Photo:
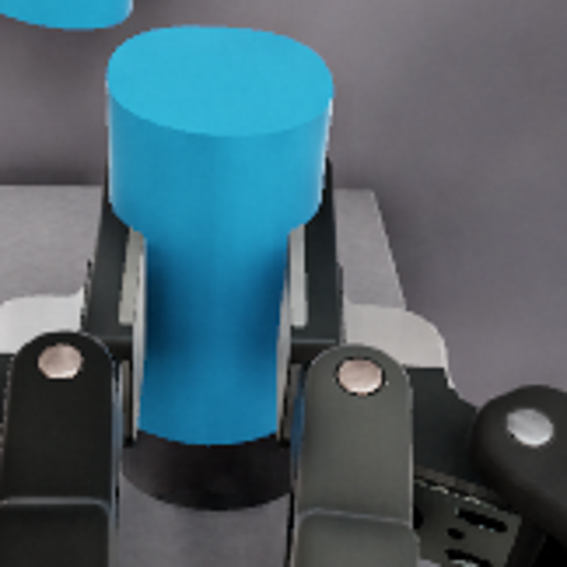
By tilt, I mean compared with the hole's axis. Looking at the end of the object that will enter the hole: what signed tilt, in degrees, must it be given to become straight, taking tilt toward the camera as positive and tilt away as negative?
4°
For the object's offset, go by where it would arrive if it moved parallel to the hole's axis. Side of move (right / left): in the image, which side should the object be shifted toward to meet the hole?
Right
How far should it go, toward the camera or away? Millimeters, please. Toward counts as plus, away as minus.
+3 mm
